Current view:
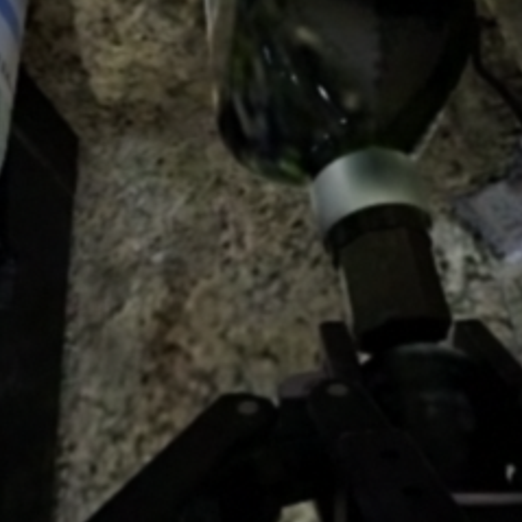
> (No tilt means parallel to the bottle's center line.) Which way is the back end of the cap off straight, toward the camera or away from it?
Toward the camera, by 13°.
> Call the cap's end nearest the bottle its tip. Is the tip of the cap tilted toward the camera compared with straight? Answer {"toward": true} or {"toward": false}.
{"toward": false}
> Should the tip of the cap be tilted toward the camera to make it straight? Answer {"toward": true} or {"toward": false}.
{"toward": true}
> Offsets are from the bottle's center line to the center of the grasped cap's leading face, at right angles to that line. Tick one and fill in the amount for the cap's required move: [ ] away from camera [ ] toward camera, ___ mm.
Toward camera, 3 mm
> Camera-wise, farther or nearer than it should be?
Farther
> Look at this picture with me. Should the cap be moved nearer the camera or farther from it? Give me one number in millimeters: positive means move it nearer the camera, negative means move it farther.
+3 mm
